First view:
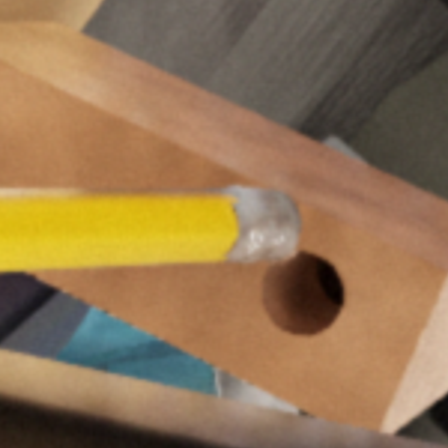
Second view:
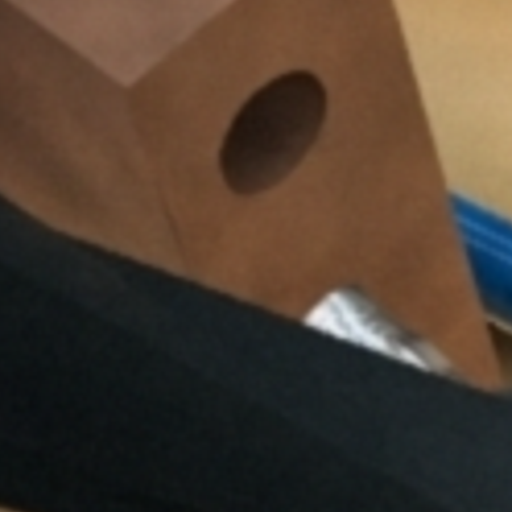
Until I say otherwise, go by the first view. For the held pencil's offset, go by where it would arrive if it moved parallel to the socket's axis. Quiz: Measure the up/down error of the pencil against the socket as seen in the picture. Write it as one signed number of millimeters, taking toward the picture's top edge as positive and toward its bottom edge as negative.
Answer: +8.5 mm

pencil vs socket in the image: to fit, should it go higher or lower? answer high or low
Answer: low

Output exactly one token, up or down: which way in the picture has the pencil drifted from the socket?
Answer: up

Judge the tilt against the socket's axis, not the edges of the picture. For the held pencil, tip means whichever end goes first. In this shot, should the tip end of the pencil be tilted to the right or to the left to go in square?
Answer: It should be tilted to the left.

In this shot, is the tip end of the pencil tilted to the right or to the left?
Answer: It's tilted to the right.

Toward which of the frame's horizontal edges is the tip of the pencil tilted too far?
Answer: Toward the bottom edge

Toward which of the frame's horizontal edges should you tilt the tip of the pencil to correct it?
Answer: Toward the top edge

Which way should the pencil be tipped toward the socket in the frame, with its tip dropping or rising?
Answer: rising

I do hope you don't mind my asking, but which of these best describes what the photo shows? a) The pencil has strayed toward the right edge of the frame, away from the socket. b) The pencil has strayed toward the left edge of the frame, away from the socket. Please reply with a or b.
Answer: b
